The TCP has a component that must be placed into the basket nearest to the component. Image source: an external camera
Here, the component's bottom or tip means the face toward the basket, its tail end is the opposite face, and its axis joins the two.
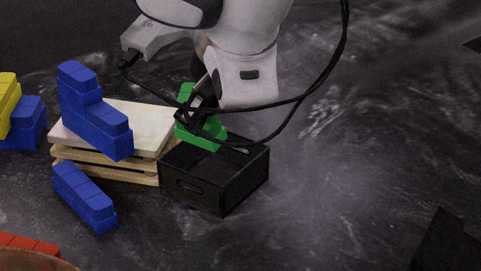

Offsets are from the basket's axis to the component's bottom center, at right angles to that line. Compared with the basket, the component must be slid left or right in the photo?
Right

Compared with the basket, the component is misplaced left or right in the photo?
Left

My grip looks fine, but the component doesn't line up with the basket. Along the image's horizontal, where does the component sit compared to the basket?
To the left of it.

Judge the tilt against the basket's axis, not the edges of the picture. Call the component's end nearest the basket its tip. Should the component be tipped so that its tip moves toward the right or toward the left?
Its tip should move toward the left.

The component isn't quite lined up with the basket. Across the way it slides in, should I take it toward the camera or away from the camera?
away

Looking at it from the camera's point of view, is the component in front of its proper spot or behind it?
front

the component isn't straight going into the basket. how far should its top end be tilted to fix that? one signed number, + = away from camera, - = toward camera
+12°
